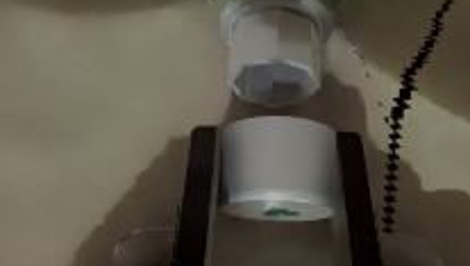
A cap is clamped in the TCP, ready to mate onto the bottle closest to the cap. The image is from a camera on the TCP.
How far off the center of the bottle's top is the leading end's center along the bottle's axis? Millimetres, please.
12.9 mm
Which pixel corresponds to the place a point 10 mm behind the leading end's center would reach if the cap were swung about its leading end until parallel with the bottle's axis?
(279, 174)
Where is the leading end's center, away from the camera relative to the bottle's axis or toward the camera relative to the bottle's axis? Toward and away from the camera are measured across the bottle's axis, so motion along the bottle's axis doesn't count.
Away
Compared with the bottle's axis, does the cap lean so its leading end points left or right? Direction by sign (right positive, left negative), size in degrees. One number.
0
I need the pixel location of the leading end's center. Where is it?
(280, 137)
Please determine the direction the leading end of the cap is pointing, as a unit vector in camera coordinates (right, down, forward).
[0.04, -0.91, 0.40]
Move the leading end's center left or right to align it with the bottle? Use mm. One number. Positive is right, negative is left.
-2.2
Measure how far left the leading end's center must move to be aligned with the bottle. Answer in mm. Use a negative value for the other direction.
2.2
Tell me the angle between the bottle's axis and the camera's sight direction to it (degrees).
58
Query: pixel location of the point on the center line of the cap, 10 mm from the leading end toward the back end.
(278, 175)
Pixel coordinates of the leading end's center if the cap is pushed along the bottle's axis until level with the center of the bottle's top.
(281, 95)
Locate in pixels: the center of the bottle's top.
(273, 84)
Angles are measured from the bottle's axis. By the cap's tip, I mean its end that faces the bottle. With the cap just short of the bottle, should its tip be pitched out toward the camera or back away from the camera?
Back away from the camera
